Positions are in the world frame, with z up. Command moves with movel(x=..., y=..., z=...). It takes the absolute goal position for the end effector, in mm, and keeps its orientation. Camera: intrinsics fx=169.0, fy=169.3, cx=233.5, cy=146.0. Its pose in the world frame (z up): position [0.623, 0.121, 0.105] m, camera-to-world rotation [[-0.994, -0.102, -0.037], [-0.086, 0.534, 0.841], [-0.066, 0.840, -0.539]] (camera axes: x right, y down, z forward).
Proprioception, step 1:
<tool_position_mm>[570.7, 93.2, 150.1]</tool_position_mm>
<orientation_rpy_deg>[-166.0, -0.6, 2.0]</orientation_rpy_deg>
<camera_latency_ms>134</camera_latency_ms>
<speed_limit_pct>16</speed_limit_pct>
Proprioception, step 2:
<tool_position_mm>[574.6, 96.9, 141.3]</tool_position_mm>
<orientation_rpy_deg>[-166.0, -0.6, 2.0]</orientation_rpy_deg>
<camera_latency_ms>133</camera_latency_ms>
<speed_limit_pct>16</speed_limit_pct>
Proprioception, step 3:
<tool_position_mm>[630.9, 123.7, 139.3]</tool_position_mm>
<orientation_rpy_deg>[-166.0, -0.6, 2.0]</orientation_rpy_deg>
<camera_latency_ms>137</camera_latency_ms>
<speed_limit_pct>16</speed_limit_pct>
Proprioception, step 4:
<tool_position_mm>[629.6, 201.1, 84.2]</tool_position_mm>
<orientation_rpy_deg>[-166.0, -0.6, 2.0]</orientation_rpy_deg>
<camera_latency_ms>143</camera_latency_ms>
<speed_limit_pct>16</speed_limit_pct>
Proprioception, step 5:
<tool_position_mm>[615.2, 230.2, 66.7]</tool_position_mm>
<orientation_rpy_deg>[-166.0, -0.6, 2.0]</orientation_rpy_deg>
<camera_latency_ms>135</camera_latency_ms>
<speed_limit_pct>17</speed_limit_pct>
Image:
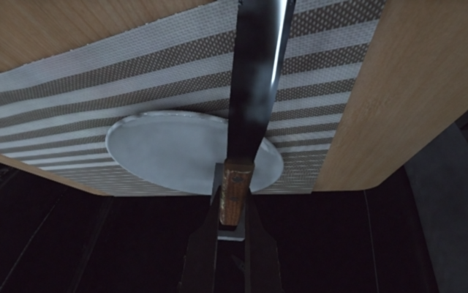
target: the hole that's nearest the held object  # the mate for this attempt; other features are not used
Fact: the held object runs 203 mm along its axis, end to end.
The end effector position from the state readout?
[615.2, 230.2, 66.7]
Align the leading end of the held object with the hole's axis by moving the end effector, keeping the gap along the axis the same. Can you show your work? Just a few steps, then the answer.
Now at [615.2, 230.2, 66.7]
Move by [3.4, 0.1, -0.5]
x: 615.2 + 3.4 = 618.6
y: 230.2 + 0.1 = 230.3
z: 66.7 - 0.5 = 66.2
So: movel(x=618.6, y=230.3, z=66.2)
